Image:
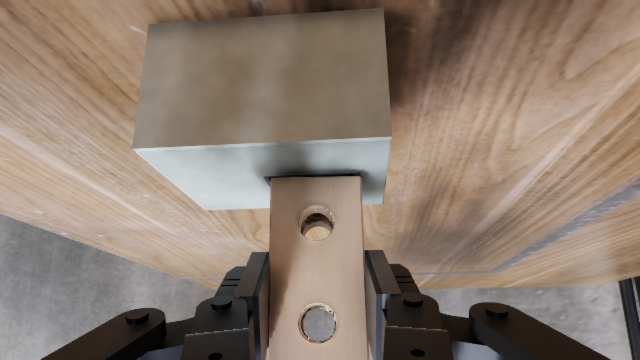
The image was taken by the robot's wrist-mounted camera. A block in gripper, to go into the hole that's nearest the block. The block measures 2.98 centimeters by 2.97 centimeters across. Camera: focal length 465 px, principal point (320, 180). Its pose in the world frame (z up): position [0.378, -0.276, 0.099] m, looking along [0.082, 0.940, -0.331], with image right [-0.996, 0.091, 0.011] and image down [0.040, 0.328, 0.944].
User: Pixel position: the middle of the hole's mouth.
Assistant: (316, 189)
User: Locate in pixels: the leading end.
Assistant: (317, 189)
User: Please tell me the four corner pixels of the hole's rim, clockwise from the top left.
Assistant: (267, 177), (356, 173), (357, 199), (282, 202)
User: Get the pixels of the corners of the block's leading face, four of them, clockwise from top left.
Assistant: (270, 177), (361, 175), (356, 200), (279, 201)
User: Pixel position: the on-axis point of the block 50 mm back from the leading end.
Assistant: (318, 337)
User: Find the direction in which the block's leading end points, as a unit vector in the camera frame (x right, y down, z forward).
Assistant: [-0.01, -0.95, 0.32]
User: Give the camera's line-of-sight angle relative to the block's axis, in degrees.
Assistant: 73°
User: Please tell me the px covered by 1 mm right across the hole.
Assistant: 2.7
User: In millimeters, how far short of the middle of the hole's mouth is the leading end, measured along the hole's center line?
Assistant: 2.2 mm
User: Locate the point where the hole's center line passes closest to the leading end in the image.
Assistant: (316, 195)
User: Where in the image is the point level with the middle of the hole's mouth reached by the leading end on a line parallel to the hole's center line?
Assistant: (316, 183)
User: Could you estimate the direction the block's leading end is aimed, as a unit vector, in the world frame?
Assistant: [0.00, -0.01, -1.00]
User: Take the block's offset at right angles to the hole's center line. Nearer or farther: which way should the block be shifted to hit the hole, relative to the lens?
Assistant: Farther
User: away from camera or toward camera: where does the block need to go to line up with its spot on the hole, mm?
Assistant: away from camera, 6.5 mm
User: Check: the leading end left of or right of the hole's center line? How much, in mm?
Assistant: right, 0.3 mm
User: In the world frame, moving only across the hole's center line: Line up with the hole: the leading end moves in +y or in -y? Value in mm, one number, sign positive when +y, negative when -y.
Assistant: 6.4
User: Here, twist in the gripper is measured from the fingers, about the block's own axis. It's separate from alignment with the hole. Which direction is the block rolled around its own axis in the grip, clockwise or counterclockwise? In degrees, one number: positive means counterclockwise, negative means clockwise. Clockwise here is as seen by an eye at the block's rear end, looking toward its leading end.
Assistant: 1
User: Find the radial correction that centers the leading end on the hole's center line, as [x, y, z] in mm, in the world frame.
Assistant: [0.9, 6.4, 0.0]
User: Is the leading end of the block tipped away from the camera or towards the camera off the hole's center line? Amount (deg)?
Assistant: towards, 1°
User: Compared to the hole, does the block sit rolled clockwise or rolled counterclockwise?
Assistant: clockwise
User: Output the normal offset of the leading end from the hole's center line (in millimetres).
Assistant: 6.5 mm
